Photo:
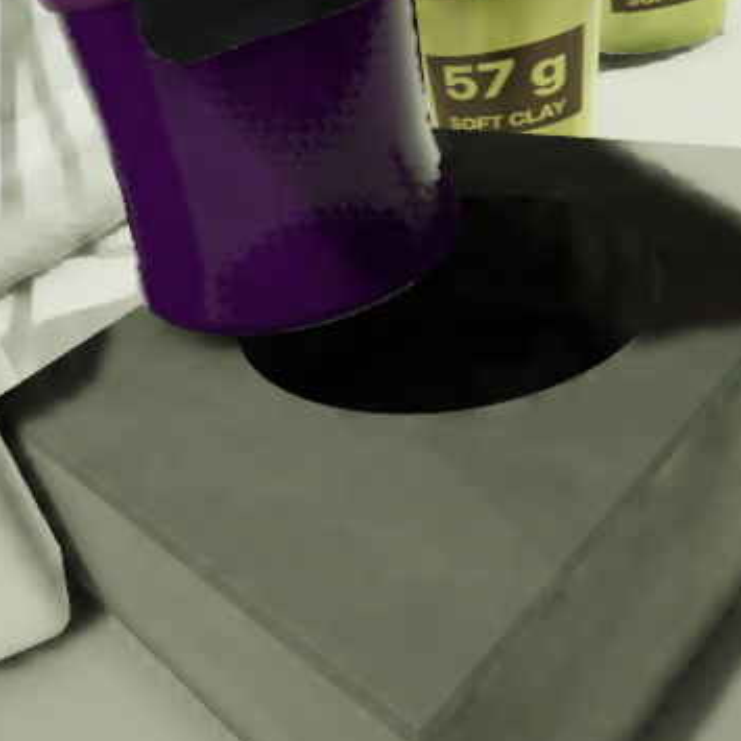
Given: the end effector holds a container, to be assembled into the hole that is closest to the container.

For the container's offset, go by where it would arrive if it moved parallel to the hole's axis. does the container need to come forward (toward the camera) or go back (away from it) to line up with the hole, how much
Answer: forward, 15.4 mm
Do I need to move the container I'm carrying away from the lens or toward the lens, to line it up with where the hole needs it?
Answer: I need to move it toward the lens.
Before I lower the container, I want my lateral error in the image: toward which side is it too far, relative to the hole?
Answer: The left.
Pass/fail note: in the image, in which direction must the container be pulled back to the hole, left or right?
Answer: Right
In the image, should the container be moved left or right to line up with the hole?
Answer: Right
